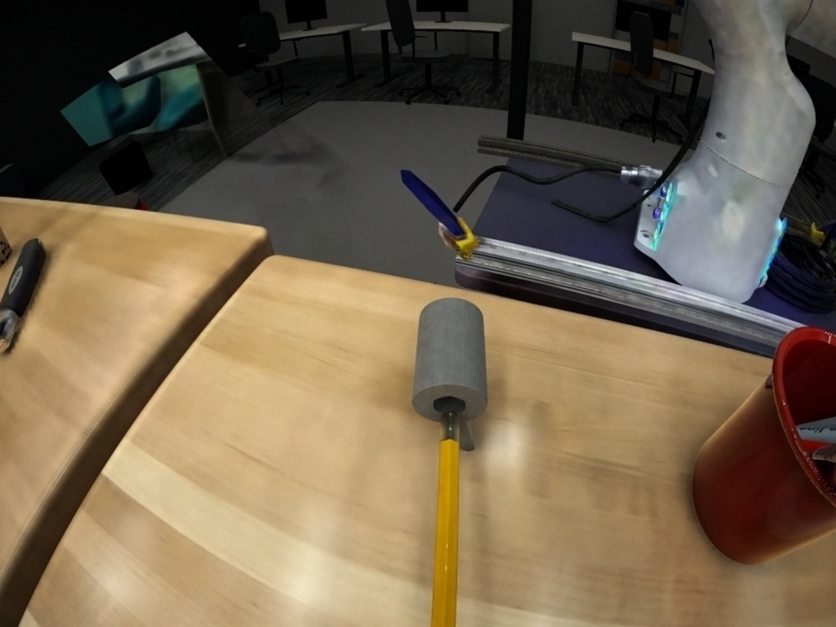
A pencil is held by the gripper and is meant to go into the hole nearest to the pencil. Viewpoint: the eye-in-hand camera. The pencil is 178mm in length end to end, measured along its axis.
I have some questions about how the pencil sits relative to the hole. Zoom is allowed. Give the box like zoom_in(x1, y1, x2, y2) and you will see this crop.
zoom_in(380, 380, 510, 510)
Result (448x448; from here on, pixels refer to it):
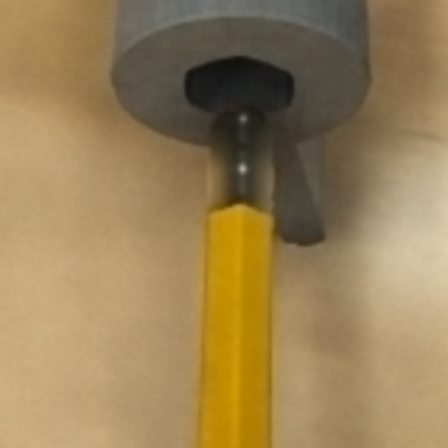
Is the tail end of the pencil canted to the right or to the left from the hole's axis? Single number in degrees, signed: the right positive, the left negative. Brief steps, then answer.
Leading end at (240, 118)
30 mm back along its center line: (236, 346)
If it were straight, that would be at (233, 365)
The difference has a component of 2.0 px to the right
At about 9.86 px/mm, that's 2.0 / 9.86 = 0.2 mm
Its tail end leans asin(0.2 / 30) = 0° that way
=> 0
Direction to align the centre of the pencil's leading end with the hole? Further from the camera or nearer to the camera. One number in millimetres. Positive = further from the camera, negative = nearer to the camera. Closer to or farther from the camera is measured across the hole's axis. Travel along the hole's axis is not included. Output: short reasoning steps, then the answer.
Leading end at (240, 118), hole at (240, 88)
Gap along the axis ≈ 2.1 mm
Pushed straight in, it lands at (241, 103)
Its miss has a component of 14.7 px further from the camera
Scale that way ≈ 4.5 px/mm
Offset = 14.7 / 4.5 = 3.3 mm
=> -3.3
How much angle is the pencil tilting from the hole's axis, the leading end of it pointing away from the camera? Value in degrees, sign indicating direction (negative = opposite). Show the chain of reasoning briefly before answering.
If it were straight, the pencil would be seen about 60° from end-on
It's seen about 51° from end-on
Its tail end leans 60 - 51 = 9° nearer to the camera, so its leading end points further from the camera
=> 9
